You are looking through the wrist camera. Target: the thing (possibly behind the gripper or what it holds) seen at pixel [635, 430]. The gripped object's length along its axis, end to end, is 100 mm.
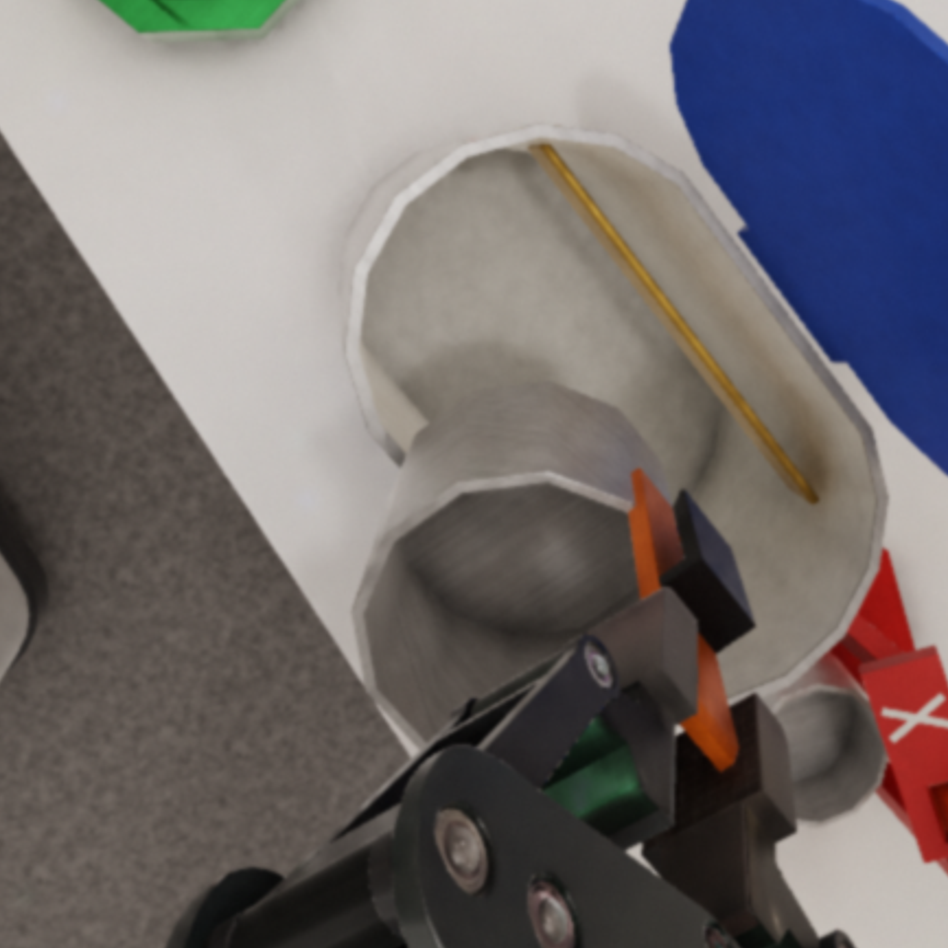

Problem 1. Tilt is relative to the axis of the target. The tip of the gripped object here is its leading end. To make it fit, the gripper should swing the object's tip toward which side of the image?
Left
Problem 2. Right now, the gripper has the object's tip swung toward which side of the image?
Right
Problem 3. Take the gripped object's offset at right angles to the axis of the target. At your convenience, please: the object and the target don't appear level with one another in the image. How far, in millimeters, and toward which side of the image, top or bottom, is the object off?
Toward the bottom, 13.6 mm
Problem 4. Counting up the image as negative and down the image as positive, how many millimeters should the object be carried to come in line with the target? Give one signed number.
-13.6 mm
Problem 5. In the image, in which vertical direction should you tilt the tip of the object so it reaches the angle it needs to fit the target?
Down
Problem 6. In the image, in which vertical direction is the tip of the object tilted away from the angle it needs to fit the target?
Up
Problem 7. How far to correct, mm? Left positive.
-26.3 mm
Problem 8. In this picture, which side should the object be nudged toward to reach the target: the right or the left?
It should be nudged toward the right.
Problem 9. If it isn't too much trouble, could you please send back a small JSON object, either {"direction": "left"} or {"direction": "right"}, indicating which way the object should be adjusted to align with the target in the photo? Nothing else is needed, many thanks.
{"direction": "right"}
